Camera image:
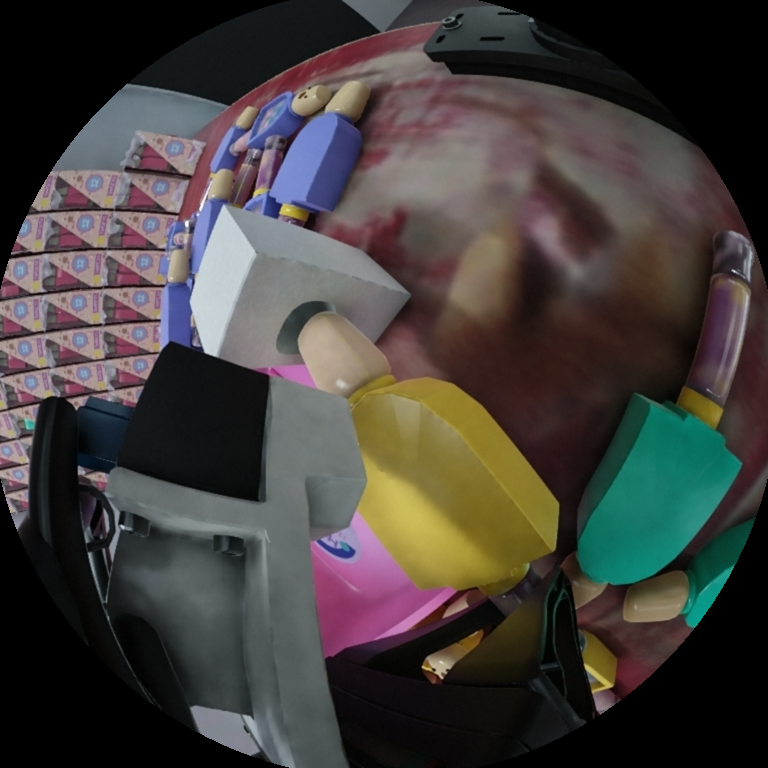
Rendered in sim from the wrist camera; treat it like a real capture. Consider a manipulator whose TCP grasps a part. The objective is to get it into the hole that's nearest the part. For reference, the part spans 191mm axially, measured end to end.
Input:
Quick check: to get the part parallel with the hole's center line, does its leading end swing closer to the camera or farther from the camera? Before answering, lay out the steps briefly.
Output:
If it were straight, the part would be seen about 54° from end-on
It's seen about 58° from end-on
Its rear end leans 58 - 54 = 4° farther from the camera, so its leading end points closer to the camera
=> Farther
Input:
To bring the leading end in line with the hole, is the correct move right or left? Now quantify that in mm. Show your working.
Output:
Leading end at (316, 327), hole at (306, 329)
Gap along the axis ≈ 0.8 mm
Pushed straight in, it lands at (316, 326)
Its miss has a component of 9.8 px right
Scale that way ≈ 2.45 px/mm
Offset = 9.8 / 2.45 = 4.0 mm
=> Left, 4.0 mm
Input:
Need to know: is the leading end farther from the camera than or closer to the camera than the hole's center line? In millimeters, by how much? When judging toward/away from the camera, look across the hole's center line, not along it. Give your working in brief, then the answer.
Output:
Leading end at (316, 327), hole at (306, 329)
Gap along the axis ≈ 0.8 mm
Pushed straight in, it lands at (316, 326)
Its miss has a component of 3.2 px farther from the camera
Scale that way ≈ 1.45 px/mm
Offset = 3.2 / 1.45 = 2.2 mm
=> Farther, 2.2 mm
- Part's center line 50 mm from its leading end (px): (389, 427)
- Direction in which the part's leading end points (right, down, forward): [-0.59, -0.77, 0.25]
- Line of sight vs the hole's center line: 53°
